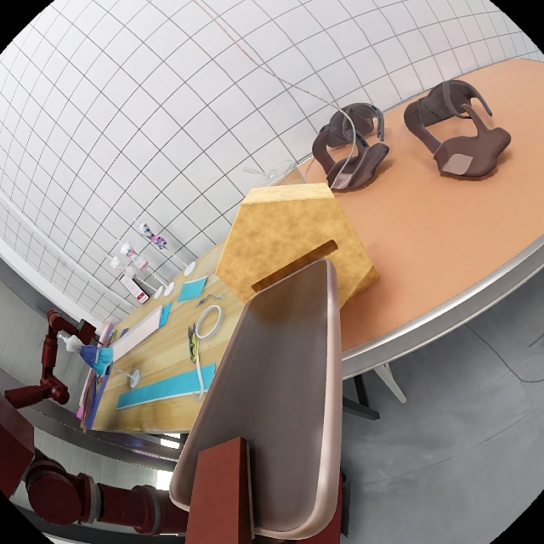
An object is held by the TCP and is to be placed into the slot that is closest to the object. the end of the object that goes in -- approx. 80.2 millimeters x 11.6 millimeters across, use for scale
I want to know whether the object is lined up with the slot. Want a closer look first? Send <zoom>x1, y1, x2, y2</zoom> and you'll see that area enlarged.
<zoom>120, 180, 440, 500</zoom>
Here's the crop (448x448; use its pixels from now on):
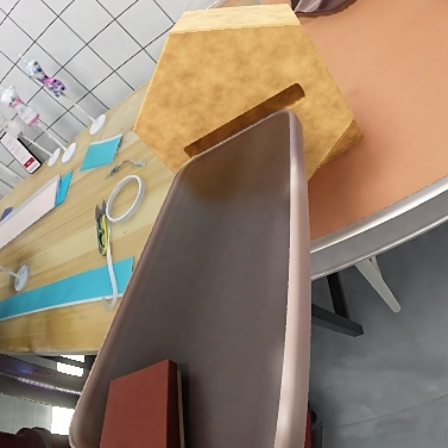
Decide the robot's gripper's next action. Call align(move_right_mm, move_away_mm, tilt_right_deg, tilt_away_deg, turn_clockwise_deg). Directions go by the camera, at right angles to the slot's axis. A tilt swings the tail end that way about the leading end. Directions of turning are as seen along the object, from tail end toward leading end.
align(2.9, -5.4, 6, 1, 2)
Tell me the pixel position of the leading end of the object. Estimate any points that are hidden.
(236, 142)
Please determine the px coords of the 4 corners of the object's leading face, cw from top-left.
(187, 158), (281, 107), (291, 122), (198, 171)
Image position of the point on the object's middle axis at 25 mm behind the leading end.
(230, 168)
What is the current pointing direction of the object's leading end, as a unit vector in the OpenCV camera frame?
[0.18, -0.51, 0.84]
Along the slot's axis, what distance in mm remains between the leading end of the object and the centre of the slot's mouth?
9.5 mm
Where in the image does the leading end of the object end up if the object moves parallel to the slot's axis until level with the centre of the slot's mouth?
(237, 132)
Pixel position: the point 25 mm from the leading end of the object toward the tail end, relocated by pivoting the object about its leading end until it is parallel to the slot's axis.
(235, 170)
